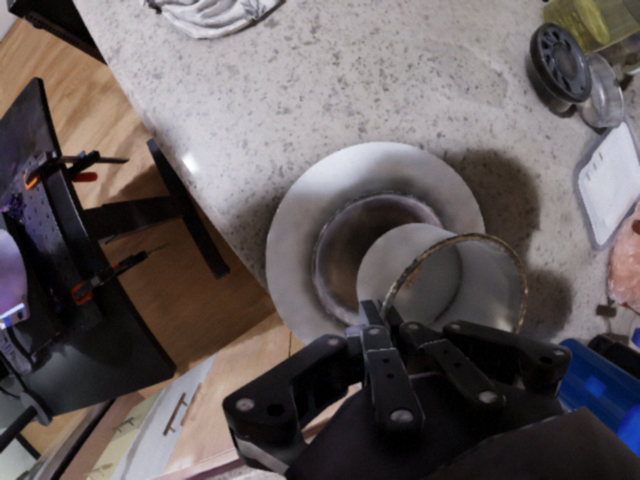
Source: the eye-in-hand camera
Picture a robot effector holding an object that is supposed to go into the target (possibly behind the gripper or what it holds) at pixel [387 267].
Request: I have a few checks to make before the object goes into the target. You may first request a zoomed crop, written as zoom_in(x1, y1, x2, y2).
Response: zoom_in(200, 100, 520, 420)
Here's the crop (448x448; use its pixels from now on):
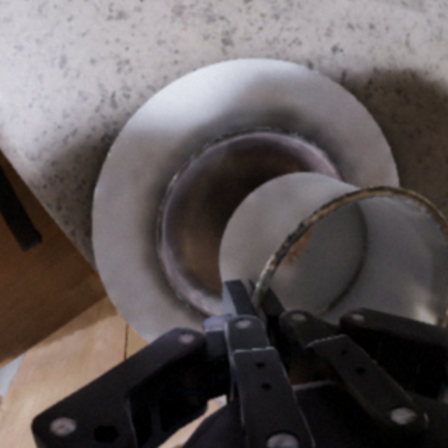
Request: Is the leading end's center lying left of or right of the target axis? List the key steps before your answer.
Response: Leading end at [297, 252], target at [262, 234]
Gap along the axis ≈ 32.0 mm
Pushed straight in, it lands at [279, 237]
Its miss has a component of 17.6 px right
Scale that way ≈ 1.49 px/mm
Offset = 17.6 / 1.49 = 11.8 mm
Answer: right
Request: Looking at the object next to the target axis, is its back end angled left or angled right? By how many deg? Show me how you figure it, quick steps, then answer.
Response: Leading end at [297, 252]
50 mm back along its center line: [336, 285]
If it were straight, that would be at [334, 286]
The difference has a component of 1.6 px right
At about 1.91 px/mm, that's 1.6 / 1.91 = 0.8 mm
Its back end leans asin(0.8 / 50) = 1° that way, so its leading end points left
Answer: right, 1°
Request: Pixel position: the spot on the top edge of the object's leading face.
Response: [302, 172]
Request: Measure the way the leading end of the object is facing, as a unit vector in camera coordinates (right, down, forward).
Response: [-0.07, -0.18, 0.98]
